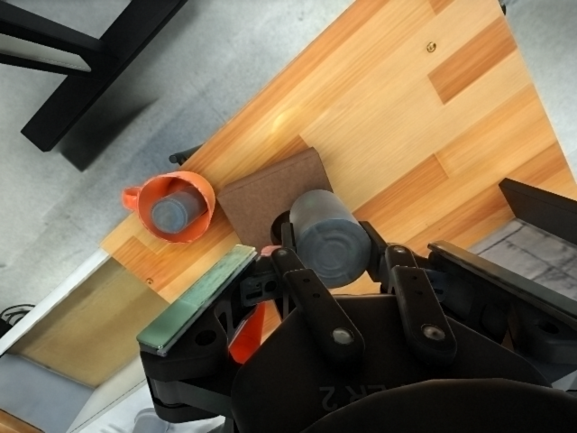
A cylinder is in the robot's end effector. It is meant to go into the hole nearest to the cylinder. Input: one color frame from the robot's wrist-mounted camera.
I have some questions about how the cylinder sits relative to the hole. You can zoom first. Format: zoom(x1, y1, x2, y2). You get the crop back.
zoom(240, 100, 420, 280)
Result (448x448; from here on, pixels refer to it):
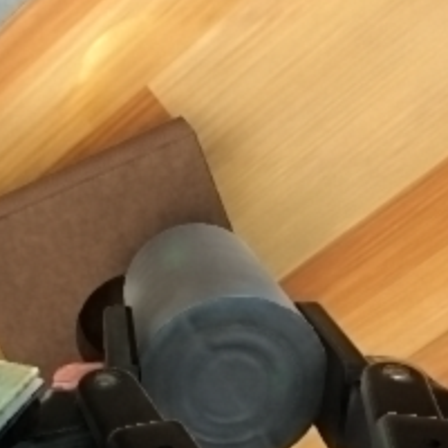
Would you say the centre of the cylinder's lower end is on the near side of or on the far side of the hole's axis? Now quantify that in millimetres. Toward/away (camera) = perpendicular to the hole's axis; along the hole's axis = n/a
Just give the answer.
Near side, 16.5 mm
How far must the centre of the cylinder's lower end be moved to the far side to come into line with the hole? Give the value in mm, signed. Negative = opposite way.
16.5
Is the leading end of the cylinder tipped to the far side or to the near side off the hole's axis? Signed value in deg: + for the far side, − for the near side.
1
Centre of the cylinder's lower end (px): (193, 291)
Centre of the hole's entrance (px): (141, 333)
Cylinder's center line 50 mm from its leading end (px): (222, 364)
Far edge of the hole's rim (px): (154, 390)
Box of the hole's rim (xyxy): [75, 271, 207, 391]
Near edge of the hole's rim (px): (127, 273)
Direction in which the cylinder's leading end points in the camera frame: [-0.04, -0.35, 0.94]
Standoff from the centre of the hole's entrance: 12.3 mm
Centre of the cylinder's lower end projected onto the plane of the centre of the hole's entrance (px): (188, 277)
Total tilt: 1°
